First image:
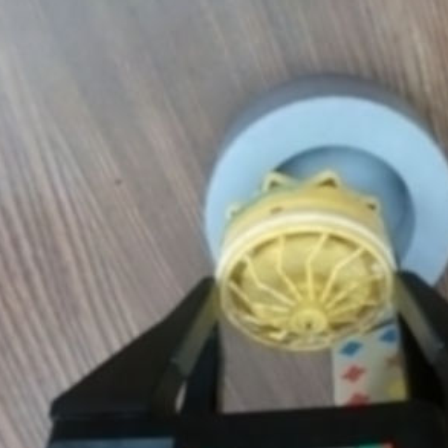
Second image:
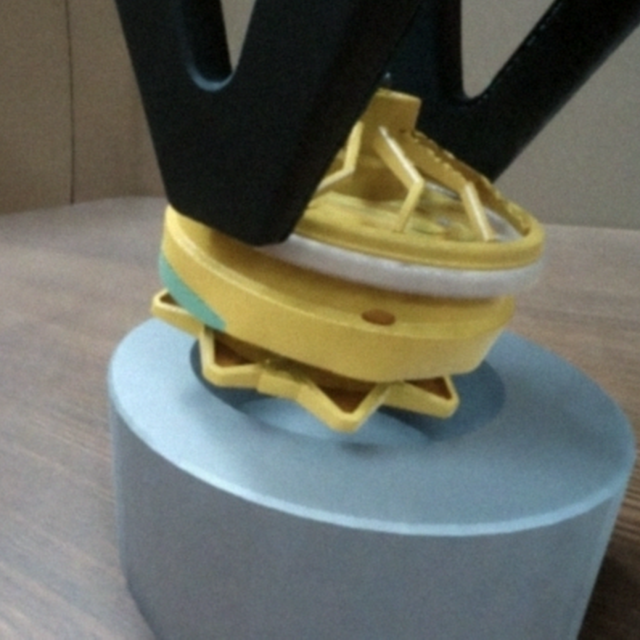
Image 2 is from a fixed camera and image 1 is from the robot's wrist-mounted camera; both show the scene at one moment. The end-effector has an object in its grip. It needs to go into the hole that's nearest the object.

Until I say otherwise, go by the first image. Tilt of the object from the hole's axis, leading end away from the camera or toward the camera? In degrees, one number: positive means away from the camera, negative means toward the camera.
-15
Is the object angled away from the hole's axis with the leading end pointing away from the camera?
no
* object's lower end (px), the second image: (301, 322)
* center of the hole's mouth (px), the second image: (333, 357)
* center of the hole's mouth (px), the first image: (333, 224)
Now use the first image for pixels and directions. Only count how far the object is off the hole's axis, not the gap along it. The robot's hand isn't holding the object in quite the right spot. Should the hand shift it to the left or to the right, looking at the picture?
It should shift it to the right.
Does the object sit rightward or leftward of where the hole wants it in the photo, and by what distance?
Leftward, 9.2 mm
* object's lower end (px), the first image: (304, 235)
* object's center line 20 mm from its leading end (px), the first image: (306, 281)
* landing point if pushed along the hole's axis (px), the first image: (304, 222)
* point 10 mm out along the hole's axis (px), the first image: (335, 237)
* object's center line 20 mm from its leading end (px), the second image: (340, 208)
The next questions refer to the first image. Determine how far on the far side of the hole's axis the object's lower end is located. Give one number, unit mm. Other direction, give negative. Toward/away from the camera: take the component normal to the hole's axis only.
-1.2
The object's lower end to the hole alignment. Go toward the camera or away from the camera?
away
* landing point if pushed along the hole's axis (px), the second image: (297, 371)
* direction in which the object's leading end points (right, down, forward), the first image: [-0.07, -0.67, 0.74]
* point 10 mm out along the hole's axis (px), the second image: (338, 305)
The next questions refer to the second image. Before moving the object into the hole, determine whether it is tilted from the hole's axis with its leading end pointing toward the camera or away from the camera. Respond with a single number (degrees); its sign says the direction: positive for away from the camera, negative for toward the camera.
8
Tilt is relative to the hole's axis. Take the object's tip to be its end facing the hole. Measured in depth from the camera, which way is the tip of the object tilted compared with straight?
Away from the camera
